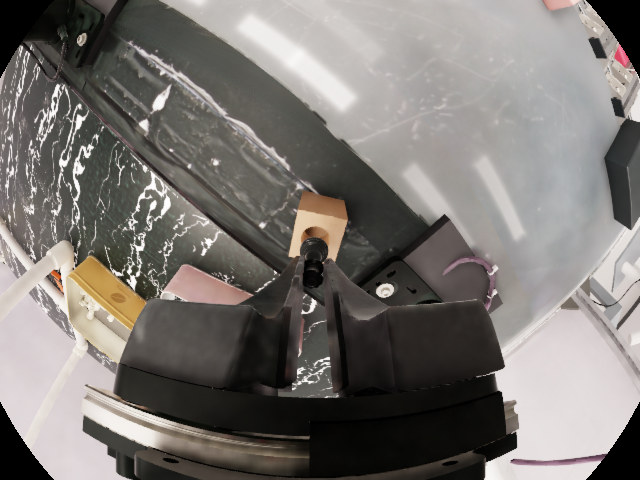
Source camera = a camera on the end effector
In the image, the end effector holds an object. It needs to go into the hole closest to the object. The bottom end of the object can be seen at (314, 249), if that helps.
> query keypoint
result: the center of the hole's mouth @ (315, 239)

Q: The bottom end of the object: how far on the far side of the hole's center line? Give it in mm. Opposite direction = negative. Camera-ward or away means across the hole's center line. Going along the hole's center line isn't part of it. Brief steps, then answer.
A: Leading end at (314, 249), hole at (315, 239)
Gap along the axis ≈ 28.5 mm
Pushed straight in, it lands at (315, 230)
Its miss has a component of 8.9 px toward the camera
Scale that way ≈ 1.13 px/mm
Offset = 8.9 / 1.13 = 7.9 mm
=> -7.9

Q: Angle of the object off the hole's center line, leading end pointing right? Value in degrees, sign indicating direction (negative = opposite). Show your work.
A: Leading end at (314, 249)
30 mm back along its center line: (312, 273)
If it were straight, that would be at (312, 276)
The difference has a component of 0.0 px left
At about 1.75 px/mm, that's 0.0 / 1.75 = 0.0 mm
Its rear end leans asin(0.0 / 30) = 0° that way
=> 0

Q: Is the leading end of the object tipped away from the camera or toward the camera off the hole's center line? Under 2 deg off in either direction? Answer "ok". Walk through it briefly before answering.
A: Leading end at (314, 249)
30 mm back along its center line: (312, 273)
If it were straight, that would be at (312, 276)
The difference has a component of 3.1 px toward the camera
At about 1.4 px/mm, that's 3.1 / 1.4 = 2.2 mm
Its rear end leans asin(2.2 / 30) = 4° that way, so its leading end points away from the camera
=> away

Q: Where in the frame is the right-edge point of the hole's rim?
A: (330, 240)

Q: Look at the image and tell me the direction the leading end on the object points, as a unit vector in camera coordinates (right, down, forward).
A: [0.02, -0.41, 0.91]

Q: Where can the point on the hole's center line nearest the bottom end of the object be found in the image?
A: (313, 259)
